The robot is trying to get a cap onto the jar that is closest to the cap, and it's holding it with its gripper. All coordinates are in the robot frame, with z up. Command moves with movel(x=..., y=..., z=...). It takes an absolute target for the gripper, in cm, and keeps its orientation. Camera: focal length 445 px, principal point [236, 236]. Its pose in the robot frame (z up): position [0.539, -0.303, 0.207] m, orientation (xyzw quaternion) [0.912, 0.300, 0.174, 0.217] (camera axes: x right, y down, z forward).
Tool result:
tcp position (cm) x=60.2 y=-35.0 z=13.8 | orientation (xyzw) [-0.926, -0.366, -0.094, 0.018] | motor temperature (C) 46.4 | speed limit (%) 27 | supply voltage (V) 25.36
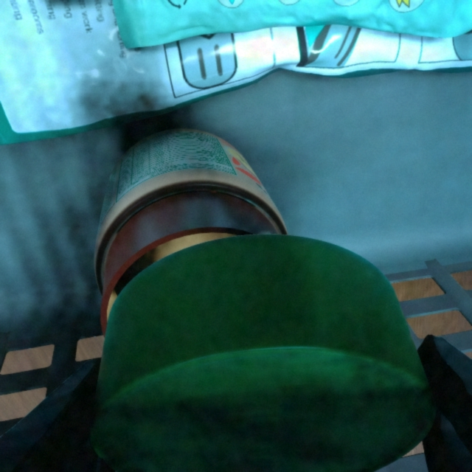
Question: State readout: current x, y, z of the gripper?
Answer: x=60.2 y=-35.0 z=13.8
